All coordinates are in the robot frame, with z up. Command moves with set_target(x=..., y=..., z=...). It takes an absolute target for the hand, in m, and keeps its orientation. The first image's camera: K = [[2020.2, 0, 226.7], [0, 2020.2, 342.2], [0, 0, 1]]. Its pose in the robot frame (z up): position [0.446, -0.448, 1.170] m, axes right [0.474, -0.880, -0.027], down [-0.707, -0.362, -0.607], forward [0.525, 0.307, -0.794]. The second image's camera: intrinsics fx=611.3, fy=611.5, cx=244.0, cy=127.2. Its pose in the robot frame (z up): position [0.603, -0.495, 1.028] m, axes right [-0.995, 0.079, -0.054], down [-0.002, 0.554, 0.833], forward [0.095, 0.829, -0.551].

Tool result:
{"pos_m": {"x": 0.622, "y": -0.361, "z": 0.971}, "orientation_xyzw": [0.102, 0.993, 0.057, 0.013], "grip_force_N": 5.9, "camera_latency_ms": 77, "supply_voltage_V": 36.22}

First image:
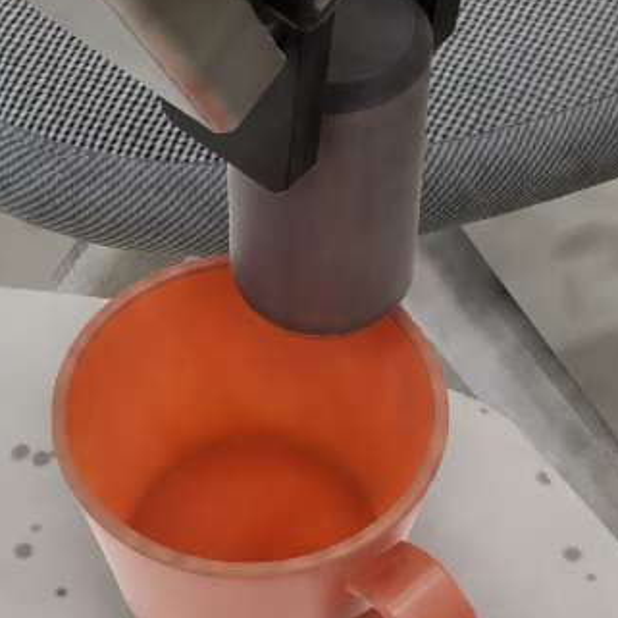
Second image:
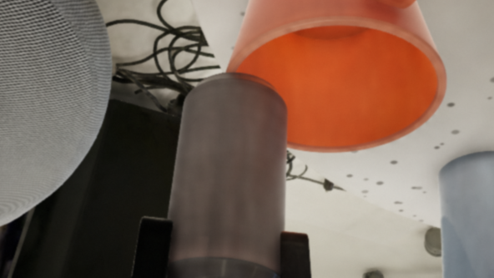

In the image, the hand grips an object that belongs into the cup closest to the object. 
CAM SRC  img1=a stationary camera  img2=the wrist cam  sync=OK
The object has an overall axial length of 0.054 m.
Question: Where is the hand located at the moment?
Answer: {"x": 0.622, "y": -0.361, "z": 0.971}
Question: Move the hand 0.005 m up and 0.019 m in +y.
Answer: set_target(x=0.622, y=-0.342, z=0.976)
